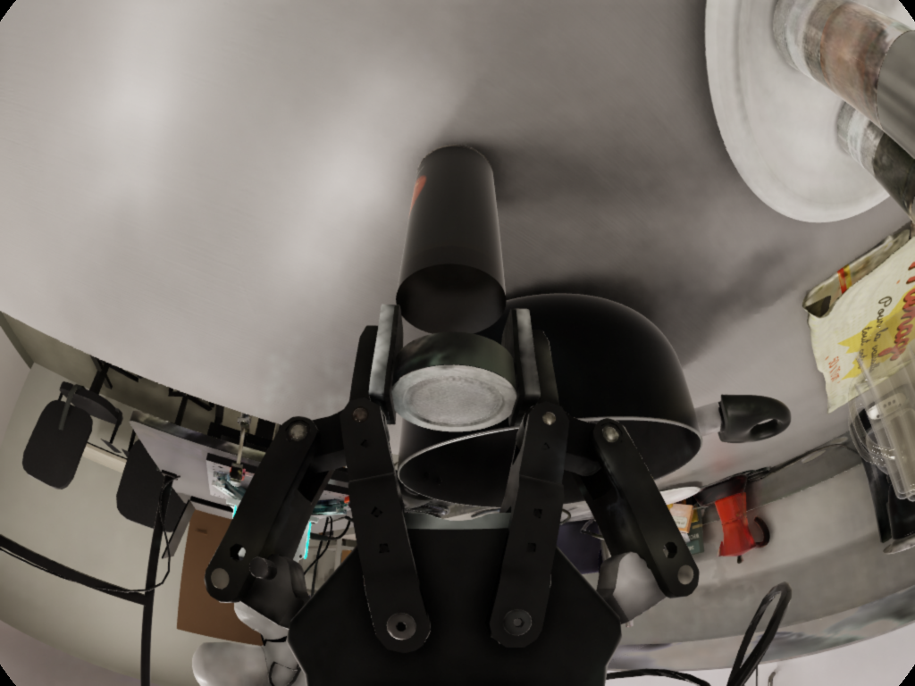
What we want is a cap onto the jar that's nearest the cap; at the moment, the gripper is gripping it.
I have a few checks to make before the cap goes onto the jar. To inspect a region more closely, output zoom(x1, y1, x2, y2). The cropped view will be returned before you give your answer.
zoom(340, 240, 560, 460)
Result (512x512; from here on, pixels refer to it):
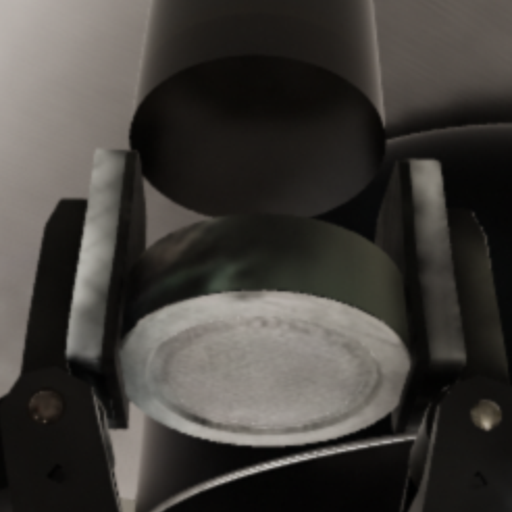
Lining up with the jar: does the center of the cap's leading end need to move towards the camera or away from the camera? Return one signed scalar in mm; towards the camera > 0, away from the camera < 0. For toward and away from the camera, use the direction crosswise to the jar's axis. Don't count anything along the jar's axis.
4
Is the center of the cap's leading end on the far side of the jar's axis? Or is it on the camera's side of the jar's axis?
Far side
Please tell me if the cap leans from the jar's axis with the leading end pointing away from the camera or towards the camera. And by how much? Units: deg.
Away, 4 degrees
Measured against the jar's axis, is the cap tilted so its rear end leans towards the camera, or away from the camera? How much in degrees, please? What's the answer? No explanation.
Towards, 4 degrees
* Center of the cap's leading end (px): x=265, y=304
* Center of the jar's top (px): x=257, y=148
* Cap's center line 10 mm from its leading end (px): x=264, y=364
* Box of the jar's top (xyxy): [129, 55, 385, 223]
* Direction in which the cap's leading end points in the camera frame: [0.01, -0.78, 0.63]
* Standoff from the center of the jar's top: 26 mm
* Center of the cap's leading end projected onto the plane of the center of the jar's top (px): x=268, y=165
